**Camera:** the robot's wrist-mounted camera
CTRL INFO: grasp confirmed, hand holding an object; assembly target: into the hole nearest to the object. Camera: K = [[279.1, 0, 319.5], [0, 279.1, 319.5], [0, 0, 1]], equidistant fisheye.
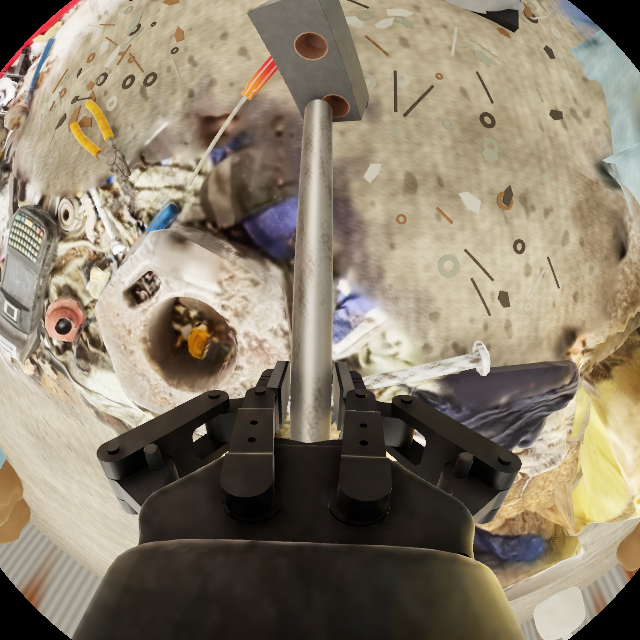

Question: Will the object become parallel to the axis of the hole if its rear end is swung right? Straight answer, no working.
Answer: no

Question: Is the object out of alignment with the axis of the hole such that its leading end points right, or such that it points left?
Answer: left

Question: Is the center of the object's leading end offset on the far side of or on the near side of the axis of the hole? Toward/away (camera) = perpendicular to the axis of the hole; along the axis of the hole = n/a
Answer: far side

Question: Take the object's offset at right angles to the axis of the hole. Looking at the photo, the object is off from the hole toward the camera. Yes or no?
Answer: No

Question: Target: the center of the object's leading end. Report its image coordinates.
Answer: (318, 108)

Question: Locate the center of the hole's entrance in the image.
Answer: (334, 106)

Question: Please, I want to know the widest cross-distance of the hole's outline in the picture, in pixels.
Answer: 28 px

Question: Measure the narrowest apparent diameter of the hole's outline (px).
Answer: 21 px

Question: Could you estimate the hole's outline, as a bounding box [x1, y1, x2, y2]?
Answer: [321, 95, 348, 116]

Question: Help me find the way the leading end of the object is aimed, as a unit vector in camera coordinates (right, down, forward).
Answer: [0.02, -0.99, 0.17]

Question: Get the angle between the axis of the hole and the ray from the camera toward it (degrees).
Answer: 36 degrees

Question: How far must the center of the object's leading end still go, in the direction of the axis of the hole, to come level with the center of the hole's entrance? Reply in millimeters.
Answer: 5.7 mm

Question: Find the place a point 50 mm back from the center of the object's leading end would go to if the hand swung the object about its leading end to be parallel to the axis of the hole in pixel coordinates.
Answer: (300, 145)
